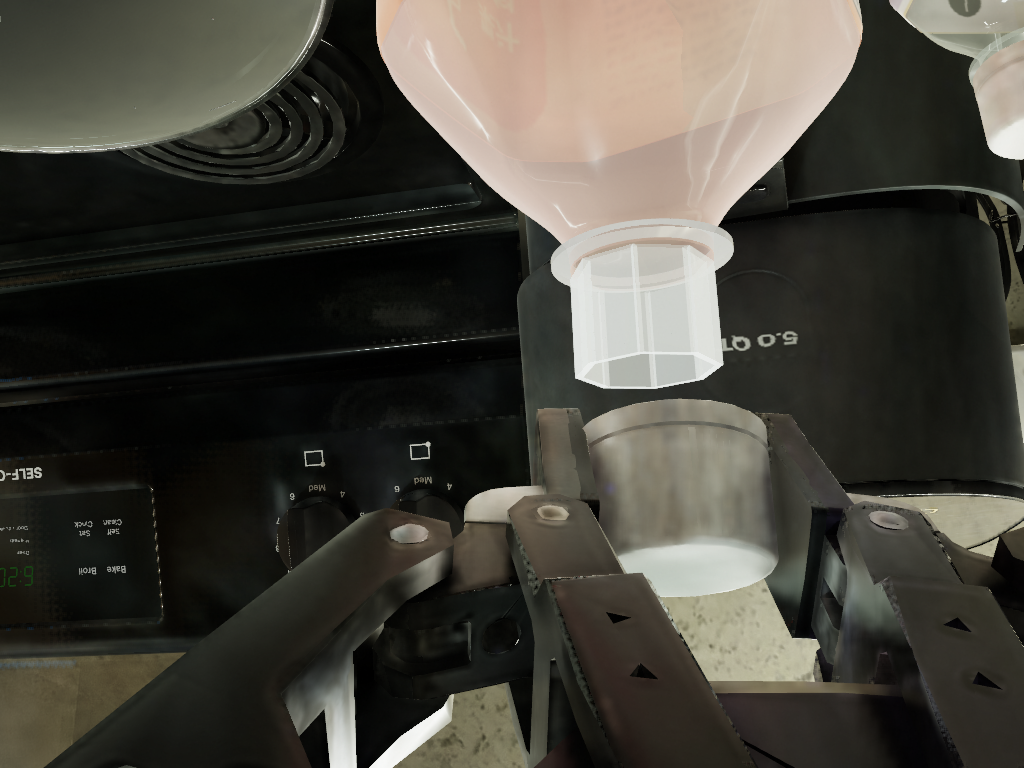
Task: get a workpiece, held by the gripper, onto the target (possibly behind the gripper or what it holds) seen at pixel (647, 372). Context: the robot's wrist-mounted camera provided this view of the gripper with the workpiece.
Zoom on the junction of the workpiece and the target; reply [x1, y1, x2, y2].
[480, 300, 830, 650]
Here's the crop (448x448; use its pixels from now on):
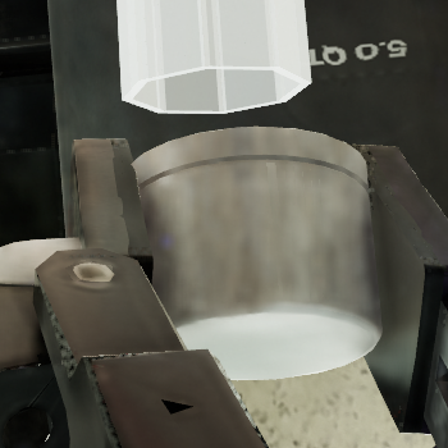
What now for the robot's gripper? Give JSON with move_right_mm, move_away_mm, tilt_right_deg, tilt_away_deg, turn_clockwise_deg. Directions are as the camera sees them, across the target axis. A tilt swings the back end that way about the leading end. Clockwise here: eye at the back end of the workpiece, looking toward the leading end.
{"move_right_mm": -2.9, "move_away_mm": 8.2, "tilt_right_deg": 0, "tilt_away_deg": 13, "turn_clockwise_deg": 0}
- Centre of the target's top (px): (214, 92)
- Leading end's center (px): (242, 176)
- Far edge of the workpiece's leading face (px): (244, 223)
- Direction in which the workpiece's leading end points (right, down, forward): [0.00, -0.88, 0.48]
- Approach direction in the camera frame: [-0.04, -0.96, 0.26]
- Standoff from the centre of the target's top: 14 mm
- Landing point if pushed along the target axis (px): (233, 74)
